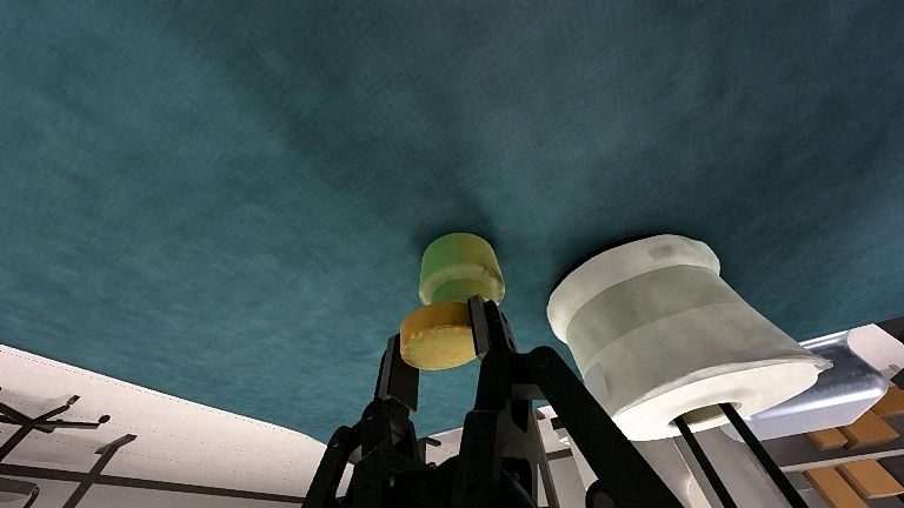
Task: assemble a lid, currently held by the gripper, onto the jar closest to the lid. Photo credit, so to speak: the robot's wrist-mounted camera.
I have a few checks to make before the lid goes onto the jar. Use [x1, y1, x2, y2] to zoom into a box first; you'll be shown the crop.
[360, 200, 580, 420]
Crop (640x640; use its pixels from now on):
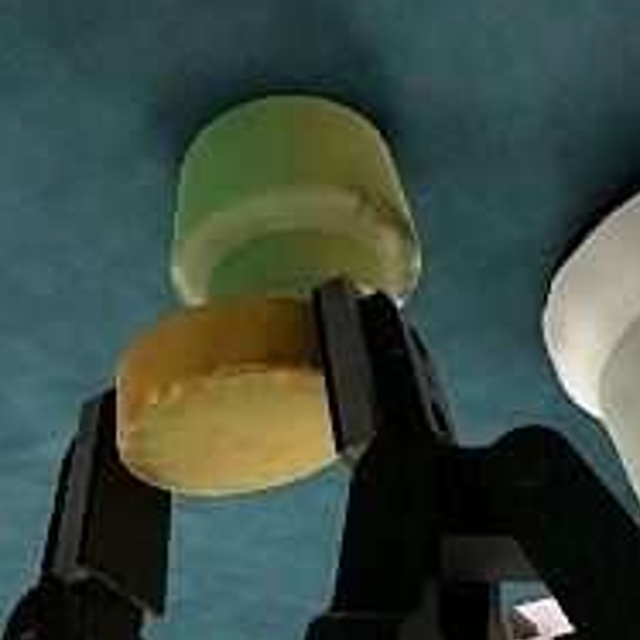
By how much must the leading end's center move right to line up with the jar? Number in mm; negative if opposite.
13.9
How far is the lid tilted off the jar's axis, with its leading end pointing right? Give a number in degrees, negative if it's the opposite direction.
-6
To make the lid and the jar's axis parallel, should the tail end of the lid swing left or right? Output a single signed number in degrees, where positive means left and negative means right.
6
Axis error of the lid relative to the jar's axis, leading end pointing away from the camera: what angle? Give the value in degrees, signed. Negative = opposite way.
-3
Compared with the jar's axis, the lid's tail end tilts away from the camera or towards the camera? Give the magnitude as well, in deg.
Away, 3 degrees
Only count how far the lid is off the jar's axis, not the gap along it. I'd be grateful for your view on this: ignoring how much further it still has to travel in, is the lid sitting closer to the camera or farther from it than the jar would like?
closer
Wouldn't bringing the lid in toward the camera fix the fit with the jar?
No
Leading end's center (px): x=237, y=368
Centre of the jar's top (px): x=302, y=340
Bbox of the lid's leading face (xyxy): [116, 295, 352, 428]
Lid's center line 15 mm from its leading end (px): x=248, y=439
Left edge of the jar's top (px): x=204, y=346
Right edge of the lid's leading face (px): x=353, y=348
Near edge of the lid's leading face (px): x=229, y=297
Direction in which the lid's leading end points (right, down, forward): [-0.16, -0.68, 0.71]
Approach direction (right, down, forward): [-0.05, -0.65, 0.75]
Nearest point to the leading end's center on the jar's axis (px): x=307, y=386
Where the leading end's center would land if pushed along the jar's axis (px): x=235, y=321
